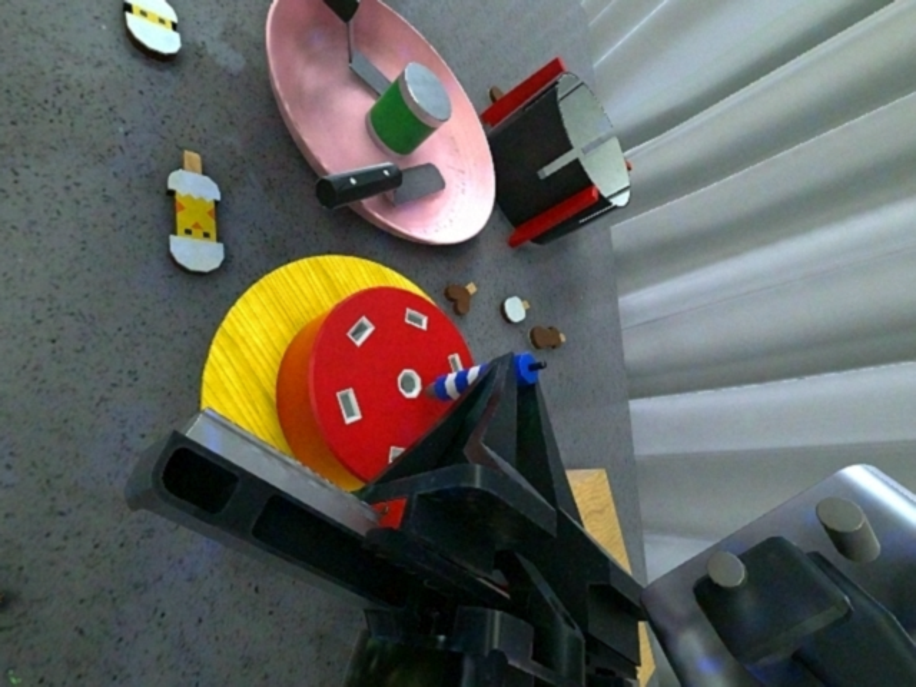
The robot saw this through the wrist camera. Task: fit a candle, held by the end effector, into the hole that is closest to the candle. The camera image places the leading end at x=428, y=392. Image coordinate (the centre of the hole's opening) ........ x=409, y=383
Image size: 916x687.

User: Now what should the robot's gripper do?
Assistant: Move the candle 7 mm up in the image and 3 mm towards the camera. Then push it straight in.
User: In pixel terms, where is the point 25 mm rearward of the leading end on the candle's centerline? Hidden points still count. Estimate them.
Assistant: x=464, y=383
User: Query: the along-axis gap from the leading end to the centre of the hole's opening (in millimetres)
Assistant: 9
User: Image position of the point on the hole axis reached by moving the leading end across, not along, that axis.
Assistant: x=420, y=380
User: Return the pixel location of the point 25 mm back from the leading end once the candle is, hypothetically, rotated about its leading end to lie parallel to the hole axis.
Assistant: x=464, y=383
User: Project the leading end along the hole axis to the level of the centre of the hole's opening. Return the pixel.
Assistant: x=417, y=395
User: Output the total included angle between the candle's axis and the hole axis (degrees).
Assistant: 1
